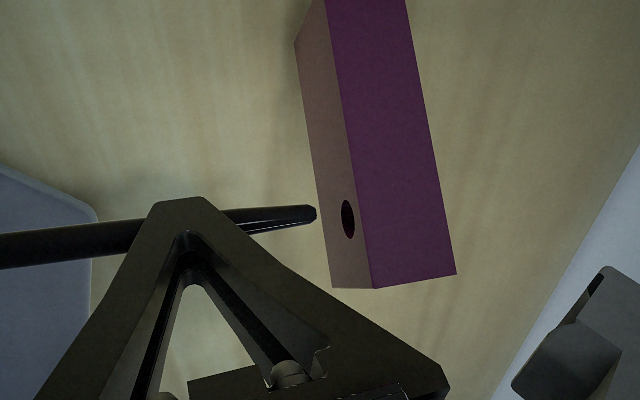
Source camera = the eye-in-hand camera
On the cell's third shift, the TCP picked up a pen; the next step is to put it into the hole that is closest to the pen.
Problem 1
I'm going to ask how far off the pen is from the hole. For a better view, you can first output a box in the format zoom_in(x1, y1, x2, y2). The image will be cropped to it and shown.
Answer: zoom_in(250, 120, 410, 280)
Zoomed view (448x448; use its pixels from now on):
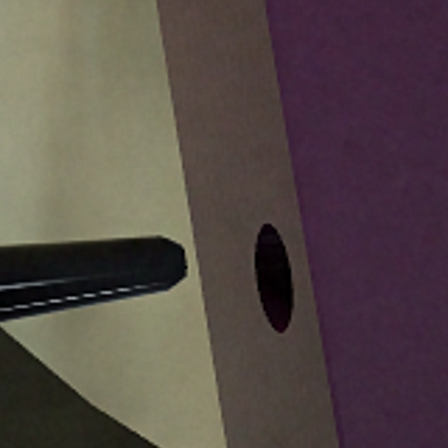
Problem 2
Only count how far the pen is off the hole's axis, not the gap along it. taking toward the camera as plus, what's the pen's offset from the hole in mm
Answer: +4 mm
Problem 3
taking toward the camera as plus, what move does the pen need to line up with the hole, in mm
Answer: -4 mm
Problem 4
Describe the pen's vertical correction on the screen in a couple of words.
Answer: Move it down
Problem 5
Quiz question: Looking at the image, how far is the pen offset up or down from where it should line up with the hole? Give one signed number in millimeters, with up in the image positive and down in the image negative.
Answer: +3 mm
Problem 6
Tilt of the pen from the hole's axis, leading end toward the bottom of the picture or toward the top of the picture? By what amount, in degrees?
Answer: 0°
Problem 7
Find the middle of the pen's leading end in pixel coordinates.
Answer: (182, 261)
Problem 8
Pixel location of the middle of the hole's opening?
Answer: (273, 278)
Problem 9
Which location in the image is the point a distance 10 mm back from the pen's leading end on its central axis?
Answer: (87, 272)
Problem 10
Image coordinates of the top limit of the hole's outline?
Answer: (266, 223)
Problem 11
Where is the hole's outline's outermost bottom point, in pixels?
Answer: (280, 333)
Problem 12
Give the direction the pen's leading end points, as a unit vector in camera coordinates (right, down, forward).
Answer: [0.96, -0.11, 0.27]
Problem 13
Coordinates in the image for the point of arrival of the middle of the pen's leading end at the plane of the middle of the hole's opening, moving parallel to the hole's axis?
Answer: (282, 248)
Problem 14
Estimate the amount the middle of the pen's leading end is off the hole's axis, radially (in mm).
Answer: 5
